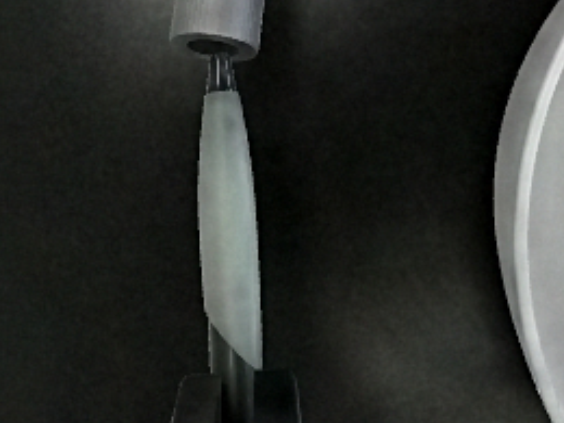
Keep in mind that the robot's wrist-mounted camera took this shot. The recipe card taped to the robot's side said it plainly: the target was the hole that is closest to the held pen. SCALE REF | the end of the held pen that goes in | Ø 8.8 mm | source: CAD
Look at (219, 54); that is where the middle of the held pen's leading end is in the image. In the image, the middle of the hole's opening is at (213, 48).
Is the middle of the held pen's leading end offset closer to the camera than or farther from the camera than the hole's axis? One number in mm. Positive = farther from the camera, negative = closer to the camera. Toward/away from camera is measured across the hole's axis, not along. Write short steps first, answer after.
Leading end at (219, 54), hole at (213, 48)
Gap along the axis ≈ 1.3 mm
Pushed straight in, it lands at (220, 48)
Its miss has a component of 0.5 px closer to the camera
Scale that way ≈ 1.45 px/mm
Offset = 0.5 / 1.45 = 0.3 mm
Answer: -0.3
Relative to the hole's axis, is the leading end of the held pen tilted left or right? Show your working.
Leading end at (219, 54)
50 mm back along its center line: (232, 320)
If it were straight, that would be at (183, 320)
The difference has a component of 48.7 px right
At about 5.56 px/mm, that's 48.7 / 5.56 = 8.8 mm
Its tail end leans asin(8.8 / 50) = 10° that way, so its leading end points left
Answer: Left
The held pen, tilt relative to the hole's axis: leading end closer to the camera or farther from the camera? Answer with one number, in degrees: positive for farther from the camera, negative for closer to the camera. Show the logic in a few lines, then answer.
If it were straight, the held pen would be seen about 73° from end-on
It's seen about 74° from end-on
Its tail end leans 74 - 73 = 1° farther from the camera, so its leading end points closer to the camera
Answer: -1
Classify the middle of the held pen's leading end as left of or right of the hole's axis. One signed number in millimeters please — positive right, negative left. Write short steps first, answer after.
Leading end at (219, 54), hole at (213, 48)
Gap along the axis ≈ 1.3 mm
Pushed straight in, it lands at (220, 48)
Its miss has a component of 7.4 px right
Scale that way ≈ 4.9 px/mm
Offset = 7.4 / 4.9 = 1.5 mm
Answer: 1.5
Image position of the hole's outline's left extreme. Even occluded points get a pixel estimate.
(186, 44)
